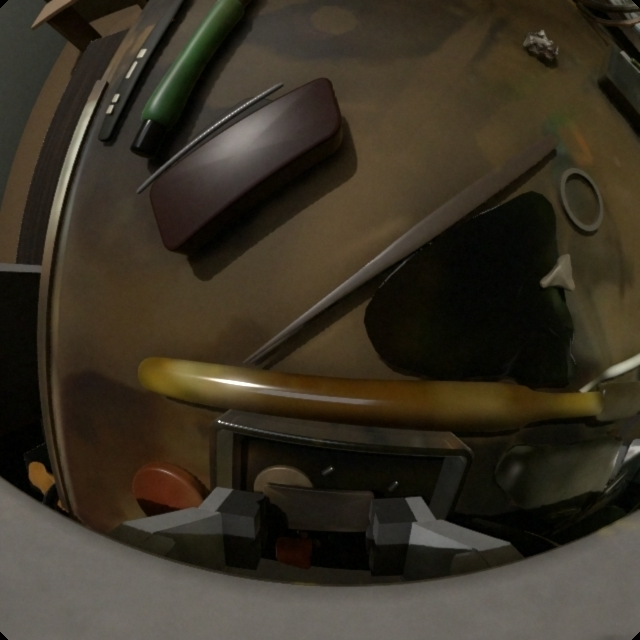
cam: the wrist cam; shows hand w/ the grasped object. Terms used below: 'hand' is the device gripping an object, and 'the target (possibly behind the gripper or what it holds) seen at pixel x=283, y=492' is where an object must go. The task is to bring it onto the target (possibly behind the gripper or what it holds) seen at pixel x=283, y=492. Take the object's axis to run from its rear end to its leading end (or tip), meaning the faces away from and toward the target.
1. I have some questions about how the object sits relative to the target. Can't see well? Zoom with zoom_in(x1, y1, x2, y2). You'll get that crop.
zoom_in(210, 360, 450, 600)
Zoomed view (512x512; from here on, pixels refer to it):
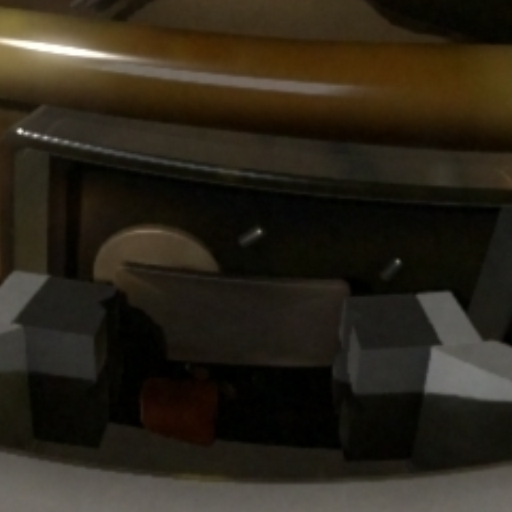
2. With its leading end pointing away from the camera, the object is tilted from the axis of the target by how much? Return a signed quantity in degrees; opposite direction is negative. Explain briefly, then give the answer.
If it were straight, the object would be seen about 40° from end-on
It's seen about 39° from end-on
Its rear end leans 40 - 39 = 1° towards the camera, so its leading end points away from the camera
Final answer: 1
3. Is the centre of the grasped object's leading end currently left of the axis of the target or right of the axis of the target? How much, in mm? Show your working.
Leading end at [231, 314], target at [157, 283]
Gap along the axis ≈ 9.6 mm
Pushed straight on, it lands at [235, 274]
Its miss has a component of 74.5 px right
Scale that way ≈ 6.73 px/mm
Offset = 74.5 / 6.73 = 11.1 mm
Final answer: right, 11.1 mm
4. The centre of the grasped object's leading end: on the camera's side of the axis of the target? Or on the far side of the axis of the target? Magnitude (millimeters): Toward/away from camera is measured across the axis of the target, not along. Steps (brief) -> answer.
Leading end at [231, 314], target at [157, 283]
Gap along the axis ≈ 9.6 mm
Pushed straight on, it lands at [235, 274]
Its miss has a component of 22.5 px towards the camera
Scale that way ≈ 5.11 px/mm
Offset = 22.5 / 5.11 = 4.4 mm
Final answer: camera's side, 4.4 mm
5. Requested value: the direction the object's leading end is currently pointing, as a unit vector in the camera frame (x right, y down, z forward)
[0.03, -0.07, 1.00]
